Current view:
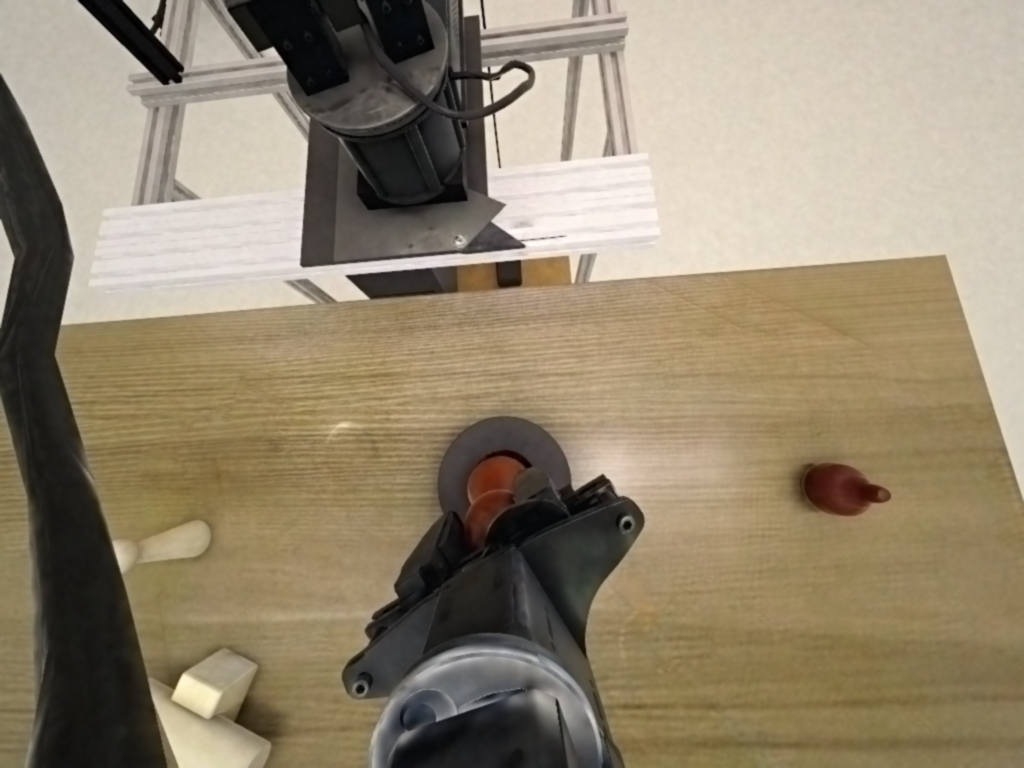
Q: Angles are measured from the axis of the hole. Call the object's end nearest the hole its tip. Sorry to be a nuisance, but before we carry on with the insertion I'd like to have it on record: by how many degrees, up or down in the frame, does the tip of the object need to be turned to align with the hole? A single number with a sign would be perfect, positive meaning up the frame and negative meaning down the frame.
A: -12°
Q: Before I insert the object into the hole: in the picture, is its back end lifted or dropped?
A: Dropped
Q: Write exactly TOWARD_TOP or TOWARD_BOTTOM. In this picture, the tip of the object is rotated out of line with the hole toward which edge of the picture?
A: TOWARD_TOP
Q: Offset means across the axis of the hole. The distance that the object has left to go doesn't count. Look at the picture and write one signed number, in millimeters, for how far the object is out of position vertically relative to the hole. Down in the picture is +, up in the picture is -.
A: +1.8 mm
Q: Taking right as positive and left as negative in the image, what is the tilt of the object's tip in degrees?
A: -6°
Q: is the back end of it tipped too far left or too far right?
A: right
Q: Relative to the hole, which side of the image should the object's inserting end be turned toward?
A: Right
